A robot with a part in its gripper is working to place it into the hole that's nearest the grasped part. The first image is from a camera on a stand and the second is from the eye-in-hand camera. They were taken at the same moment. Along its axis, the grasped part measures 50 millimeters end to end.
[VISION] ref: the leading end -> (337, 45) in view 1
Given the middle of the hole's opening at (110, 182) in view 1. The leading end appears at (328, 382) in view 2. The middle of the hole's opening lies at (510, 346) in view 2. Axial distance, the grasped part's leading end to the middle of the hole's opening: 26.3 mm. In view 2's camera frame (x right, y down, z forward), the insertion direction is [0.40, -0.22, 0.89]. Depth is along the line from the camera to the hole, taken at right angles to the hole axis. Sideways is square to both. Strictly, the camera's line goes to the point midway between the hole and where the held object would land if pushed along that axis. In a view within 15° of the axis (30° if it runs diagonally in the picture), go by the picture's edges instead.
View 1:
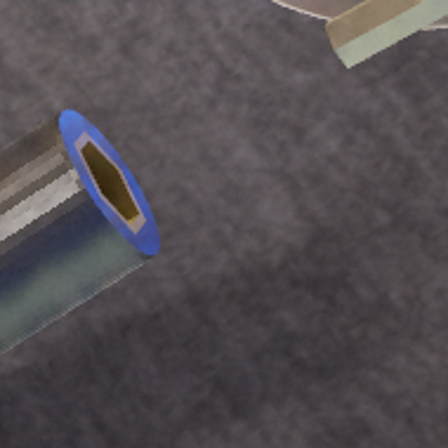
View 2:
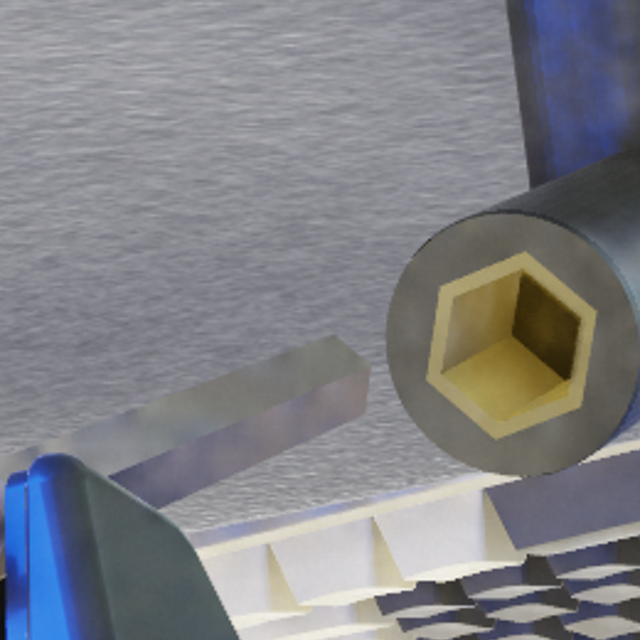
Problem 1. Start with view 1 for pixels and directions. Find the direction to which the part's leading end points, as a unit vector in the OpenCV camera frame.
[-0.86, 0.45, 0.26]
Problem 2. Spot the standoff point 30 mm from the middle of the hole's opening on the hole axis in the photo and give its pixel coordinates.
(357, 22)
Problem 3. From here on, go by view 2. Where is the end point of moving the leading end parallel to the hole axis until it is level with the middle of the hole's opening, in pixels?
(483, 303)
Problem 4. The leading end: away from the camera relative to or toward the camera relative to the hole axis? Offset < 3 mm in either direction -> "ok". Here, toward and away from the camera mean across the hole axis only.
ok
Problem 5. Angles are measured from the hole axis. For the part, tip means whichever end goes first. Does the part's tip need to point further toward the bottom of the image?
No
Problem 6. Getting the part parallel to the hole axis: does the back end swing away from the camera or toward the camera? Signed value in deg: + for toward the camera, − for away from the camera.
-4
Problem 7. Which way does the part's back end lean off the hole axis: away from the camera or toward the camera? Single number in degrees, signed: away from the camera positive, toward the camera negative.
-4
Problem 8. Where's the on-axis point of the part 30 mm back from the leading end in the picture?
(114, 471)
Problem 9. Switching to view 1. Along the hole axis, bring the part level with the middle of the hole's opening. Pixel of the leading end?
(121, 184)
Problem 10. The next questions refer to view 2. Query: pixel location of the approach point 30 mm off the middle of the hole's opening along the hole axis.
(335, 445)
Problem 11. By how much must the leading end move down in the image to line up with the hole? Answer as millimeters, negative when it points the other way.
3.2
